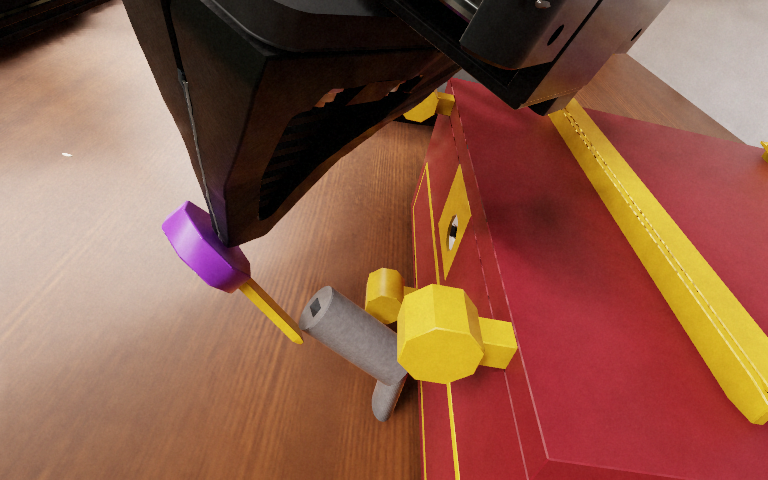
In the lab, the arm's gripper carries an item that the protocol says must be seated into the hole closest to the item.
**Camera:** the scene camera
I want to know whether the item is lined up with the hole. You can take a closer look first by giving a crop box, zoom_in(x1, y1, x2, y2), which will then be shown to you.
zoom_in(220, 260, 360, 400)
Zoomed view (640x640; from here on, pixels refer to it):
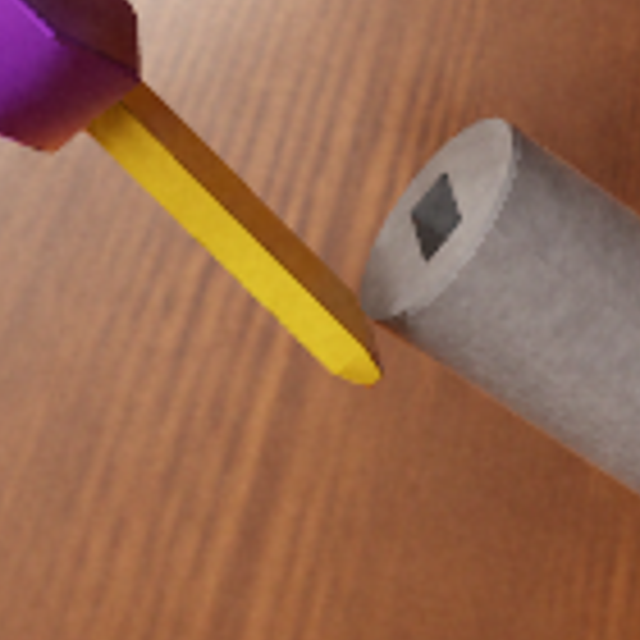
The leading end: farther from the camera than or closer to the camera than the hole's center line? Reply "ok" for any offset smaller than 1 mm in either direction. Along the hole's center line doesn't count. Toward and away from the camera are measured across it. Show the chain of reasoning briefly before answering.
Leading end at (372, 360), hole at (435, 216)
Gap along the axis ≈ 0.5 mm
Pushed straight in, it lands at (377, 364)
Its miss has a component of 34.5 px closer to the camera
Scale that way ≈ 5.14 px/mm
Offset = 34.5 / 5.14 = 6.7 mm
Answer: Closer
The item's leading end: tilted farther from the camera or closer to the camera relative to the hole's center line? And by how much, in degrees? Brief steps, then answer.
If it were straight, the item would be seen about 68° from end-on
It's seen about 64° from end-on
Its tail end leans 68 - 64 = 4° closer to the camera, so its leading end points farther from the camera
Answer: Farther, 4°
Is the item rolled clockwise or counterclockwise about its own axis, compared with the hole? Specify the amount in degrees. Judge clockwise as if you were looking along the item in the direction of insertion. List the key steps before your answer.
Across its leading end, its midline runs from (359, 371) to (384, 350)
Matched to the hole, that would run from (359, 370) to (384, 350)
So it's rolled about 1° counterclockwise
Answer: Counterclockwise, 1°
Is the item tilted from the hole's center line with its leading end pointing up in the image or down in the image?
Down
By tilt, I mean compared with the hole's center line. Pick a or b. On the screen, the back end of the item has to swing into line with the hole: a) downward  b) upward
a
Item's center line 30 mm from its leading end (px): (69, 59)
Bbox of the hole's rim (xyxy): [409, 169, 462, 265]
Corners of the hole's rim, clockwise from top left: (445, 169), (462, 221), (424, 265), (409, 211)
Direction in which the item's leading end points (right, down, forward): [0.57, 0.72, 0.40]
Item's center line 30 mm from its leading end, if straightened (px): (1, 123)
